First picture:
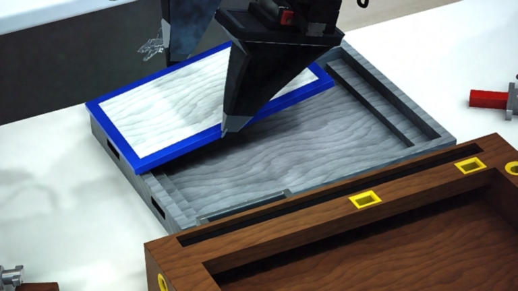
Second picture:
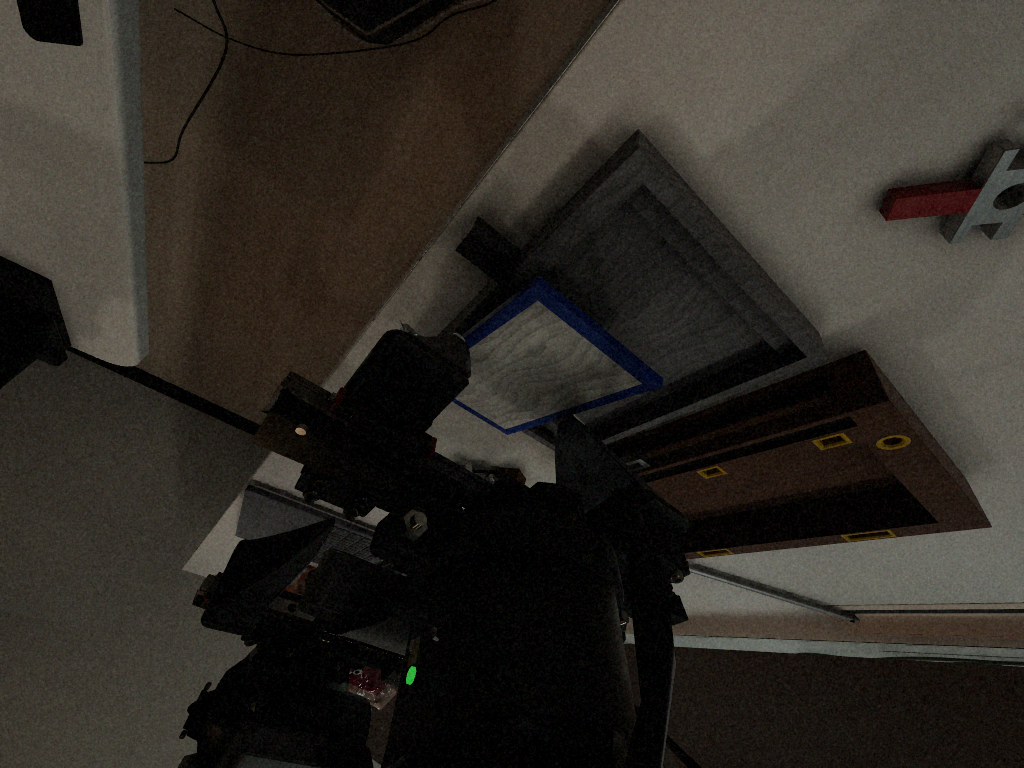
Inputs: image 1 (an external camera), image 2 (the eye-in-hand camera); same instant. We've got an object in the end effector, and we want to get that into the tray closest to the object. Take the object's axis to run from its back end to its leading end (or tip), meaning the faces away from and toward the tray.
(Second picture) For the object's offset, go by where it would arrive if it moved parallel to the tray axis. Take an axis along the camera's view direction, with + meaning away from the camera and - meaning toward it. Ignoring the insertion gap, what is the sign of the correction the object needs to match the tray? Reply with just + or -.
-
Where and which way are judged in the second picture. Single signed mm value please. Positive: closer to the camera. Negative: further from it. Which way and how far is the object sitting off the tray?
-3.9
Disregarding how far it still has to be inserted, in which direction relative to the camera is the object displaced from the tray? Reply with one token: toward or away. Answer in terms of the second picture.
away
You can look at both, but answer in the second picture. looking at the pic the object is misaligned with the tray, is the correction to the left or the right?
to the right
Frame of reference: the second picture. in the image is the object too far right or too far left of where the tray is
too far left
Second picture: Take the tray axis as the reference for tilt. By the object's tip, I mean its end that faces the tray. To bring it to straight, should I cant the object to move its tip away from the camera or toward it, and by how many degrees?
Tip away from the camera, 7°
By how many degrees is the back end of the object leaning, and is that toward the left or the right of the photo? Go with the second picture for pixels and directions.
6°, toward the left.
